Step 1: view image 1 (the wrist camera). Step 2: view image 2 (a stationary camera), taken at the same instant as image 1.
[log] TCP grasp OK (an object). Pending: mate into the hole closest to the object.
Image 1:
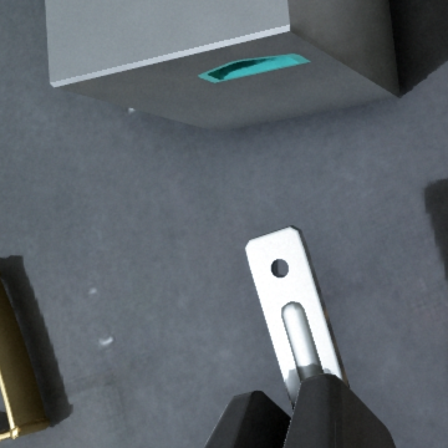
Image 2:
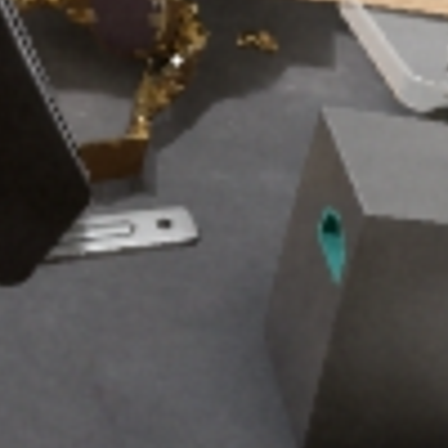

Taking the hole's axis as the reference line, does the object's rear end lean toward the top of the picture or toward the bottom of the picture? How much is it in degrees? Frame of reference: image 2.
down, 9 degrees

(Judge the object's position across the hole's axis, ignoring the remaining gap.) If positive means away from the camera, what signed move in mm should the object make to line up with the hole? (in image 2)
+1.9 mm

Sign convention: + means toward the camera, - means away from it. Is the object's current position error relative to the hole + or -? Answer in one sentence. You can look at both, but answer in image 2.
The error is +.

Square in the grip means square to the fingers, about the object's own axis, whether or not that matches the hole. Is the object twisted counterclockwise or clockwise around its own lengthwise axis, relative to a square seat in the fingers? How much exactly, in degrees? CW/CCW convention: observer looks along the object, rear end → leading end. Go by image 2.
clockwise, 5 degrees

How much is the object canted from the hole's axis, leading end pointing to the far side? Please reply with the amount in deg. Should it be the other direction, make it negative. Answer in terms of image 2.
8

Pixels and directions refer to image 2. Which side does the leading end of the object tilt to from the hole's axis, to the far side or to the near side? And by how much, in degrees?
far side, 8 degrees
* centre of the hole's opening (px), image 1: x=248, y=66
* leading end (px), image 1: x=270, y=232
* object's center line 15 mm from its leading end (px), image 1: x=309, y=362
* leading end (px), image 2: x=194, y=224
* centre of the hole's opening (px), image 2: x=332, y=237
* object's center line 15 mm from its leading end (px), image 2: x=82, y=238
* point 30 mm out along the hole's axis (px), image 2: x=116, y=224
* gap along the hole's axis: 19.9 mm
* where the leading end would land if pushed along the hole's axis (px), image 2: x=337, y=234
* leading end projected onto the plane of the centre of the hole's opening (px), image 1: x=254, y=62

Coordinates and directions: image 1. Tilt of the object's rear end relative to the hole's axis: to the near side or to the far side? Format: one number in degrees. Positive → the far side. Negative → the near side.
-1

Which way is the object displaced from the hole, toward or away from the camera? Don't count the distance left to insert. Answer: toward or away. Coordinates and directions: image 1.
toward

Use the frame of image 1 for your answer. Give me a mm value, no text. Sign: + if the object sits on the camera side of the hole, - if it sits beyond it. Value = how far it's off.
1.8

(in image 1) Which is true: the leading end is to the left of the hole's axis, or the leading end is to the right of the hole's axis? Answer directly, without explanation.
right

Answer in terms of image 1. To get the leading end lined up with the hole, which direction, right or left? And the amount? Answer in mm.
left, 0.7 mm
